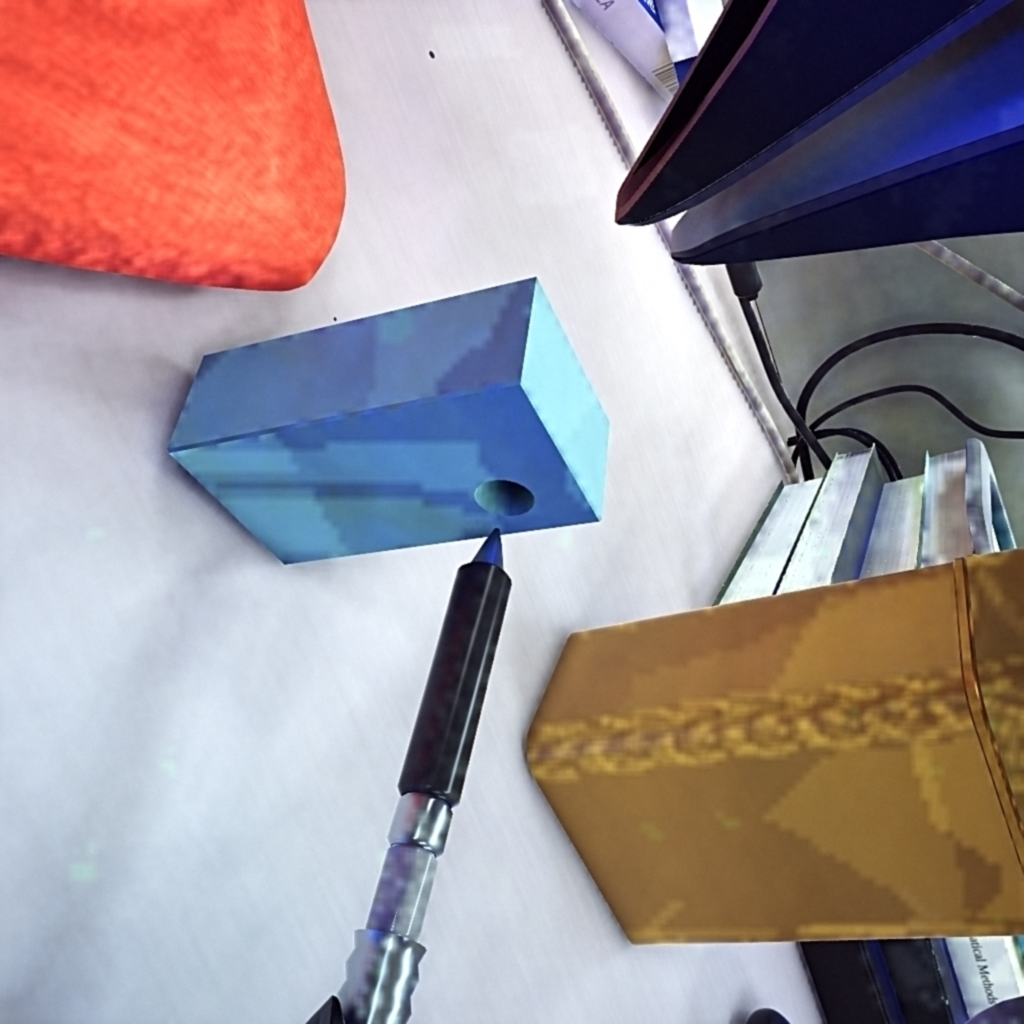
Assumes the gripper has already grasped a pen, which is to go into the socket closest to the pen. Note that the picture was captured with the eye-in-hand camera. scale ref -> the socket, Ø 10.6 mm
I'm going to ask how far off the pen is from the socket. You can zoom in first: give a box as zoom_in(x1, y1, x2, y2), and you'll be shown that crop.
zoom_in(400, 400, 670, 670)
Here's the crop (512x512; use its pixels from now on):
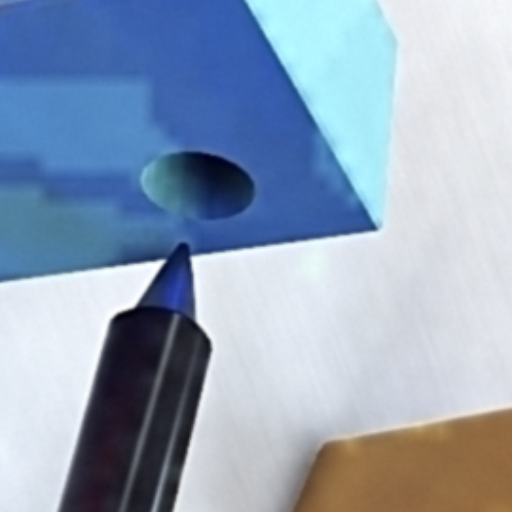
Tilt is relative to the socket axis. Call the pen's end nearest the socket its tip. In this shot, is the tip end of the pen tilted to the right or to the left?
It's tilted to the right.
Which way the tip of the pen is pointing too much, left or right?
It points too much to the right.
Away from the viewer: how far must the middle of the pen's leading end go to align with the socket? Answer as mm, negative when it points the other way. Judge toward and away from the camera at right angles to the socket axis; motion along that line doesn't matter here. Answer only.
-8.9
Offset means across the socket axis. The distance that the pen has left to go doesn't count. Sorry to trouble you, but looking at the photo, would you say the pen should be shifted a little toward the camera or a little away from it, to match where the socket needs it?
toward
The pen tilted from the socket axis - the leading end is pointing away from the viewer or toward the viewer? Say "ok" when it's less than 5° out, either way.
ok
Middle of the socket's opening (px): x=198, y=186
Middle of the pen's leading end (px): x=183, y=245
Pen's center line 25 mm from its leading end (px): x=125, y=472
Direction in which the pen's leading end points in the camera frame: [0.20, -0.80, 0.57]
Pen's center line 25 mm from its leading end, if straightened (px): x=148, y=477
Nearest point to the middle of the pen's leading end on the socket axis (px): x=197, y=193
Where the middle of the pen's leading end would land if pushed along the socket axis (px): x=184, y=238
